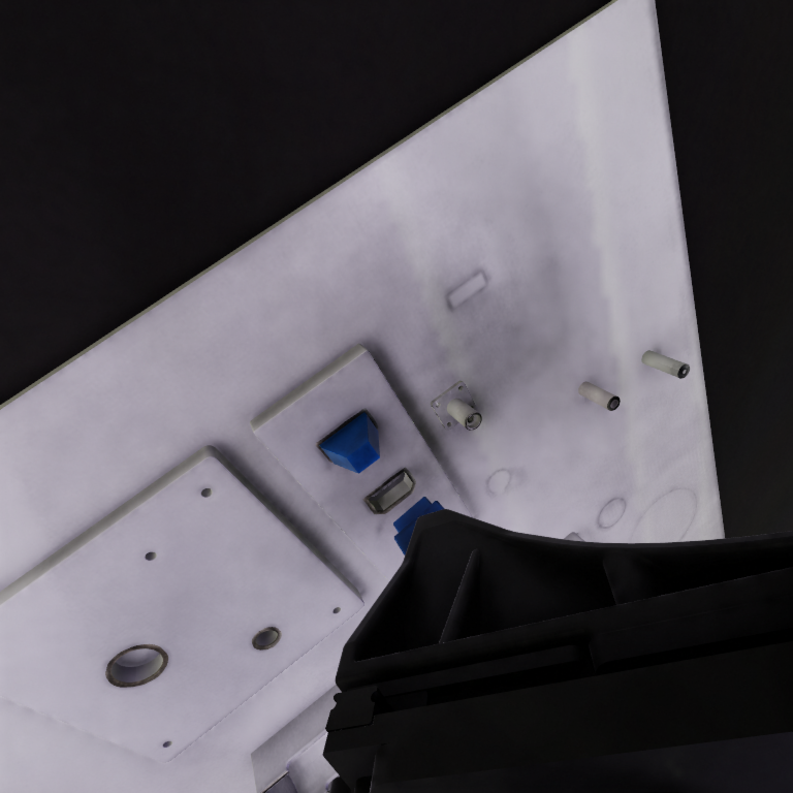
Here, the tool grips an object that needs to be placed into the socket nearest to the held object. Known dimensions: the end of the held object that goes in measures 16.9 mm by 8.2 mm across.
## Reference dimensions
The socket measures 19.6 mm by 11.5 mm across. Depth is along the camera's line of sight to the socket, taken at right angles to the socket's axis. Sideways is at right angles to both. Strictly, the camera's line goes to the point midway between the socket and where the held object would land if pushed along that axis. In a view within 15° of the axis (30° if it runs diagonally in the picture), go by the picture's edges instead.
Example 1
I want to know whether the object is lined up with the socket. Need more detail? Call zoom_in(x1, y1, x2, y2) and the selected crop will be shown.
zoom_in(340, 470, 450, 580)
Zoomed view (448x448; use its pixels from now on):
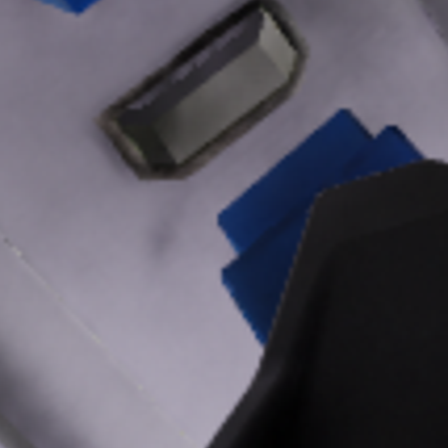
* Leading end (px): (303, 187)
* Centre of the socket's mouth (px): (212, 94)
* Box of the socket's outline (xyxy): [118, 10, 296, 169]
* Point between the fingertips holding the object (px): (412, 236)
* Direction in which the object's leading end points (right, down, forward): [-0.30, -0.22, 0.93]
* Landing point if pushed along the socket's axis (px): (229, 88)
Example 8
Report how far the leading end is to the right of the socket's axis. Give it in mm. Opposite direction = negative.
1.8
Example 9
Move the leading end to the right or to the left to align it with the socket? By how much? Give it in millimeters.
Left, 1.8 mm
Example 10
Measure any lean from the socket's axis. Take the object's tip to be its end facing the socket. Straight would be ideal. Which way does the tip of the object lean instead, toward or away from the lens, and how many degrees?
Away from the lens, 13°
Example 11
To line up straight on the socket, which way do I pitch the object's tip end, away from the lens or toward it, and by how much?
Toward the lens, 13°
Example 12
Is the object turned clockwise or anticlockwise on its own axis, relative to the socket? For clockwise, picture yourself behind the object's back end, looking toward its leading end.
Anticlockwise
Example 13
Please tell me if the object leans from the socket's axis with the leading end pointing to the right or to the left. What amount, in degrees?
0°
